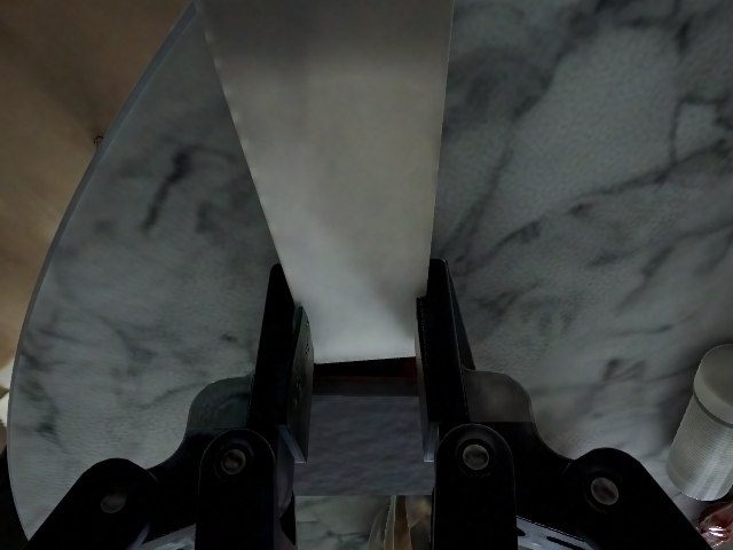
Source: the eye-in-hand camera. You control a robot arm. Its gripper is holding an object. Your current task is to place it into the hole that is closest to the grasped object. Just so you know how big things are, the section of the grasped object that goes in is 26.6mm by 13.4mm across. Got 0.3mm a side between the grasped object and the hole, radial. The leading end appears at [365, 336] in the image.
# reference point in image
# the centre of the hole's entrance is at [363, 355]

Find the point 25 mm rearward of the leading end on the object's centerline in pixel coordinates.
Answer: [360, 287]
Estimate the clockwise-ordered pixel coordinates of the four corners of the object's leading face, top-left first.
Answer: [313, 317], [415, 309], [421, 357], [314, 365]
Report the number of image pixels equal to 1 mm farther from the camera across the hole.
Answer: 2.9
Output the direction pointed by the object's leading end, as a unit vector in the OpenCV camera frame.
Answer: [0.05, 0.52, 0.85]
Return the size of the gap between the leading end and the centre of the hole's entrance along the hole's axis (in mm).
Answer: 9.6
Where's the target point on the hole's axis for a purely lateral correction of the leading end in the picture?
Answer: [367, 331]
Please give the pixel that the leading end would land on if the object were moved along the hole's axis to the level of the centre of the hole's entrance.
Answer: [361, 360]
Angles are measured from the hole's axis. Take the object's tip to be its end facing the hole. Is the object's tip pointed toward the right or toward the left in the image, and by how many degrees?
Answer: Toward the right, 7°
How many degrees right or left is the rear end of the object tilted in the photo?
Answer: 7° left.
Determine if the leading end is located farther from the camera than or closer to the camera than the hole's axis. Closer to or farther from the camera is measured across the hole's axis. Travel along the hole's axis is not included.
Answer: Closer
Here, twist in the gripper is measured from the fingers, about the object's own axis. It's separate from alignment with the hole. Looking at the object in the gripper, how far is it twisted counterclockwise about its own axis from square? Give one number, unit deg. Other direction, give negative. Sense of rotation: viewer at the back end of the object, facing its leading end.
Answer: +3
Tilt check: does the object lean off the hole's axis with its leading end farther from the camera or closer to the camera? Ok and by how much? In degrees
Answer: 18° farther
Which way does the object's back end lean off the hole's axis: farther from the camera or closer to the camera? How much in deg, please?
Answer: 18° closer
